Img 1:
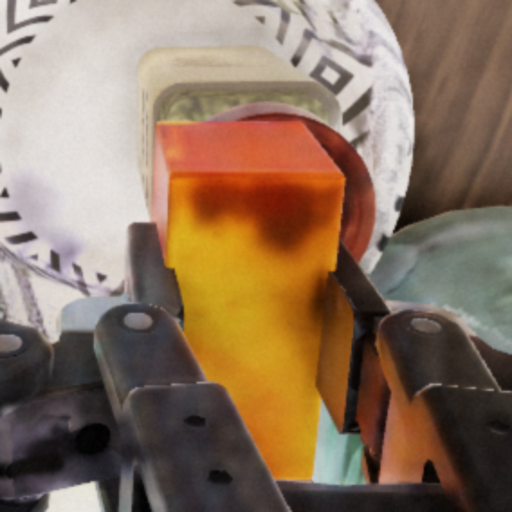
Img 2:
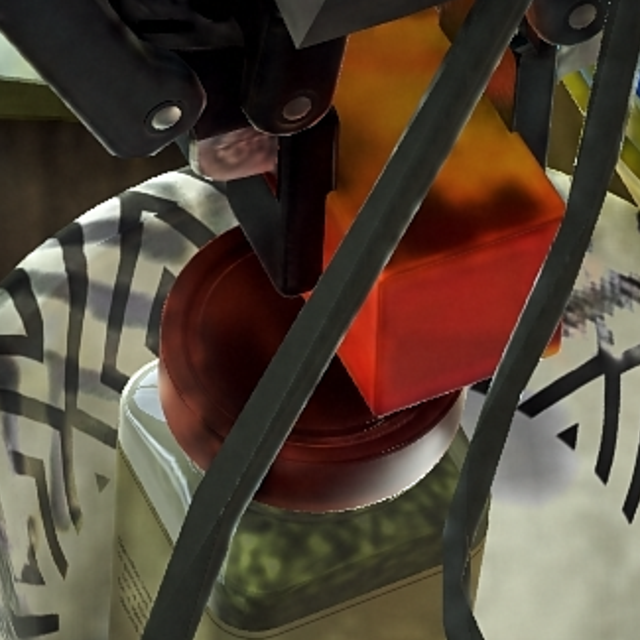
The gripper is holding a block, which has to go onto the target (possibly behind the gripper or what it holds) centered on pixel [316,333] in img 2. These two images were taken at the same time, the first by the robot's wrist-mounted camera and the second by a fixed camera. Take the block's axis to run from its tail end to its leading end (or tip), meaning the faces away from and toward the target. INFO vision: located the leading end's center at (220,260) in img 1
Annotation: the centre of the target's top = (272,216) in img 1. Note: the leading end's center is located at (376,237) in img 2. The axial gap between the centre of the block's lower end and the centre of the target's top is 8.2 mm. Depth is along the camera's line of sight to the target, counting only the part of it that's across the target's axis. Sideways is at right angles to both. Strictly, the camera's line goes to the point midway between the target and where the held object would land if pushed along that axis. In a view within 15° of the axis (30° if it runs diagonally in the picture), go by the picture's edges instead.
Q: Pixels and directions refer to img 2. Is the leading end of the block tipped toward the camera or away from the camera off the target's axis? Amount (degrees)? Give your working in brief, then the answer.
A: Leading end at (376,237)
20 mm back along its center line: (380,141)
If it were straight, that would be at (387,150)
The difference has a component of 8.6 px away from the camera
At about 5.84 px/mm, that's 8.6 / 5.84 = 1.5 mm
Its tail end leans asin(1.5 / 20) = 4° that way, so its leading end points toward the camera
=> toward, 4 degrees

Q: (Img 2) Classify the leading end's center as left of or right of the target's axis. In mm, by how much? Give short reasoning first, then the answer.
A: Leading end at (376,237), target at (316,333)
Gap along the axis ≈ 8.2 mm
Pushed straight on, it lands at (371,271)
Its miss has a component of 46.7 px right
Scale that way ≈ 7.13 px/mm
Offset = 46.7 / 7.13 = 6.5 mm
=> right, 6.5 mm

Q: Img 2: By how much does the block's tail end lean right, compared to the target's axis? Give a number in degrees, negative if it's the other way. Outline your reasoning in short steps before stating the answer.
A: Leading end at (376,237)
20 mm back along its center line: (380,141)
If it were straight, that would be at (387,150)
The difference has a component of 8.2 px left
At about 7.35 px/mm, that's 8.2 / 7.35 = 1.1 mm
Its tail end leans asin(1.1 / 20) = 3° that way, so its leading end points right
=> -3

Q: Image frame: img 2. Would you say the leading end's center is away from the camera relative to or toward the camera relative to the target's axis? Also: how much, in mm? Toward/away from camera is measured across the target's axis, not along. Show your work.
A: Img 2: leading end at (376,237), target at (316,333)
Img 1: leading end at (220,260), target at (272,216)
Let g be the gap along the axis, d the offset away from img 2's camera, and s the offset to the right in img 2
s ≈ 6.5 mm
In img 2 it looks 14.3 mm out along the axis: 0.57 g + 0.82 d - 0.01 s = 14.3
In img 1 it looks -13.4 mm across the axis (right is positive): -0.9 d - 0.43 s = -13.4
Solving: g = 8.3 mm, d = 11.8 mm
=> away, 11.8 mm

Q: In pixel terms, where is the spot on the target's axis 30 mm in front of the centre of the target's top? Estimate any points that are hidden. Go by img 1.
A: (306,270)

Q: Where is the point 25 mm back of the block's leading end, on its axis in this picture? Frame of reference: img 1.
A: (242,325)

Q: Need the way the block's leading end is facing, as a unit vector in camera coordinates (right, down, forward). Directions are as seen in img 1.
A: [-0.01, -0.32, 0.95]

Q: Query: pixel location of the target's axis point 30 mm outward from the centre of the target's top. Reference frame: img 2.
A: (331,205)

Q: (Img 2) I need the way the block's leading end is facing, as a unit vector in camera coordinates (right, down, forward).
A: [-0.01, 0.65, 0.76]

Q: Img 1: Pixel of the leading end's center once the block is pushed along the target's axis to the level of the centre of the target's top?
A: (214,246)

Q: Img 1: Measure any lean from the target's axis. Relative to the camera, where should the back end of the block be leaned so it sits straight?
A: Toward the camera

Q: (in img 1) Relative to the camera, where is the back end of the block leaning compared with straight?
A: Away from the camera
